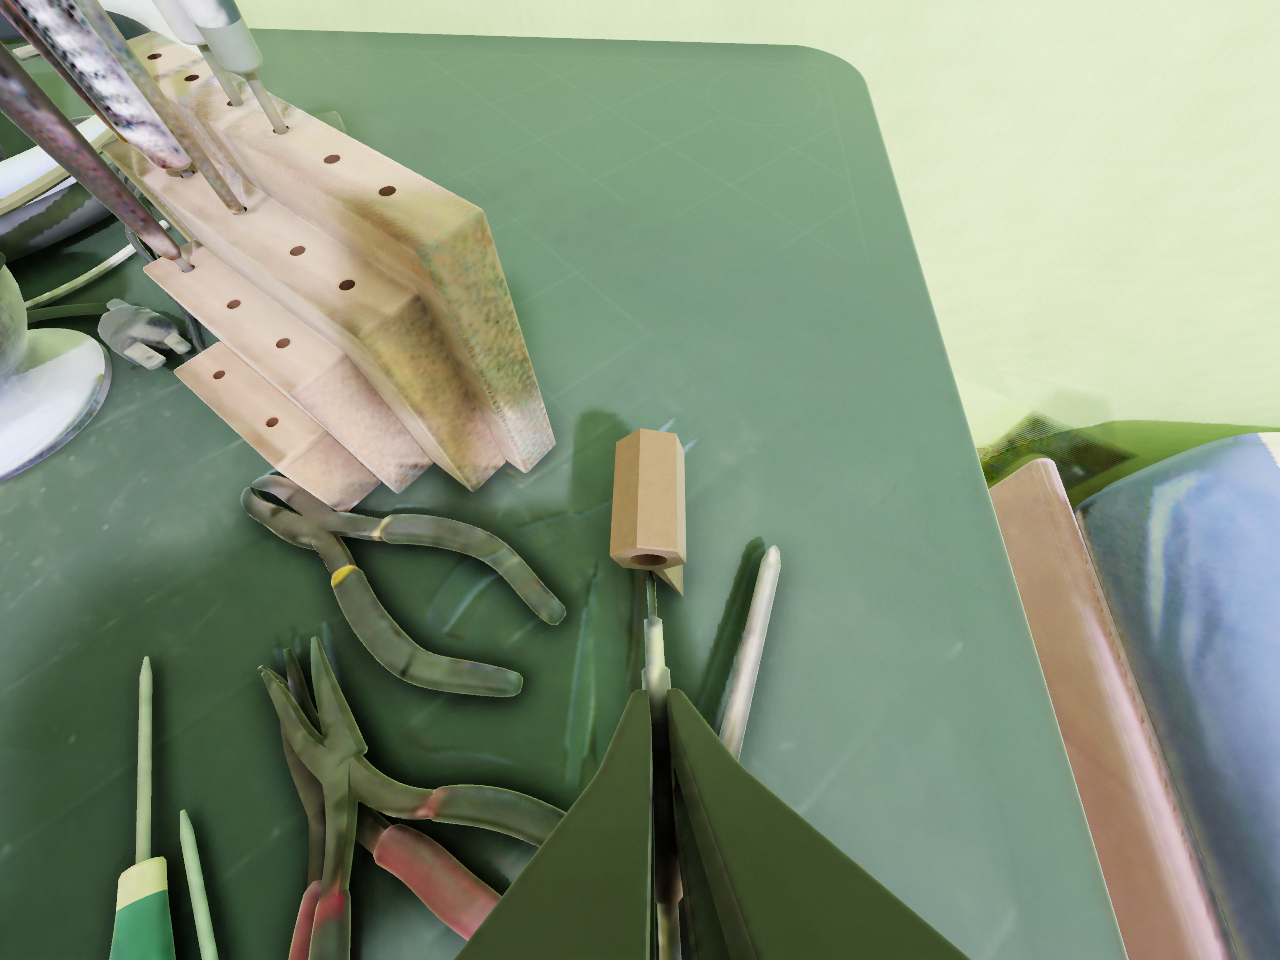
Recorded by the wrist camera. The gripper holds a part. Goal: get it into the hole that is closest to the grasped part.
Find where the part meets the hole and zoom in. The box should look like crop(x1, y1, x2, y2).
crop(550, 540, 720, 710)
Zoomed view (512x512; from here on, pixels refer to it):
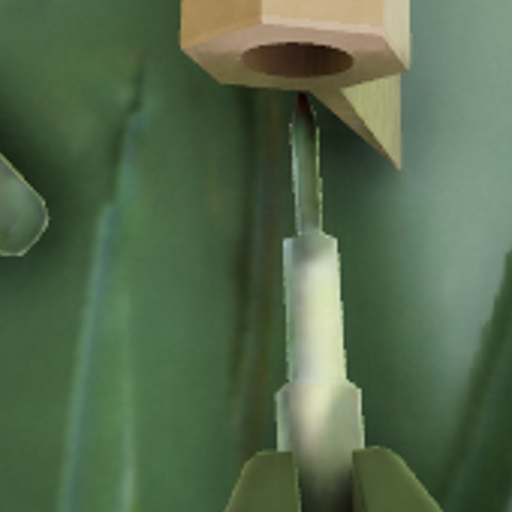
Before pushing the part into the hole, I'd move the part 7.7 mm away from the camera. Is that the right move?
Not yet. That move goes the wrong way. Swing the part's rear end 4 degrees left, pivoting on its leading end. Move the part 7.7 mm toward the camera. Then guide it straight in.
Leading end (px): (302, 93)
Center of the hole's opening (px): (296, 60)
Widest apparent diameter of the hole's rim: 116 px
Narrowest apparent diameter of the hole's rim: 35 px
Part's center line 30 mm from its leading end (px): (322, 492)
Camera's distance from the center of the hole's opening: 11.2 cm
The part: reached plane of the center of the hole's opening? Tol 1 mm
Yes
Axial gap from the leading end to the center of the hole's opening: 0.4 mm
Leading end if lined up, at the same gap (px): (296, 65)
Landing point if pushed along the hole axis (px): (302, 88)
